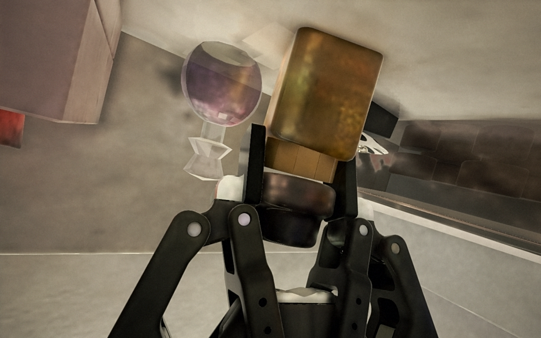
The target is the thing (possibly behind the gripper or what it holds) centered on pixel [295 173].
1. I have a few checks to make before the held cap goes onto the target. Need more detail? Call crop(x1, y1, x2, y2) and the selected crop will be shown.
crop(240, 150, 380, 290)
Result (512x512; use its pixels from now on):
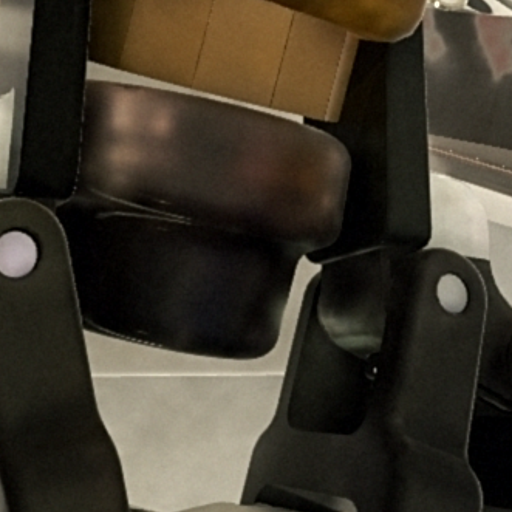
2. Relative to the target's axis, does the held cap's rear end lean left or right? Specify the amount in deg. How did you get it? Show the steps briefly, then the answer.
Leading end at (190, 112)
30 mm back along its center line: (149, 323)
If it were straight, that would be at (139, 313)
The difference has a component of 12.3 px right
At about 7.11 px/mm, that's 12.3 / 7.11 = 1.7 mm
Its rear end leans asin(1.7 / 30) = 3° that way, so its leading end points left
=> Right, 3°
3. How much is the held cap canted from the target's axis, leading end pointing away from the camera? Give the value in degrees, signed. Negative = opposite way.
10
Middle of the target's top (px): (201, 87)
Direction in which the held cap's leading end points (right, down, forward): [0.20, -0.97, 0.15]
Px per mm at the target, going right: 7.0
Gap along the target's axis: 3.9 mm
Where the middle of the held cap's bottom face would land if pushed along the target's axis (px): (196, 86)
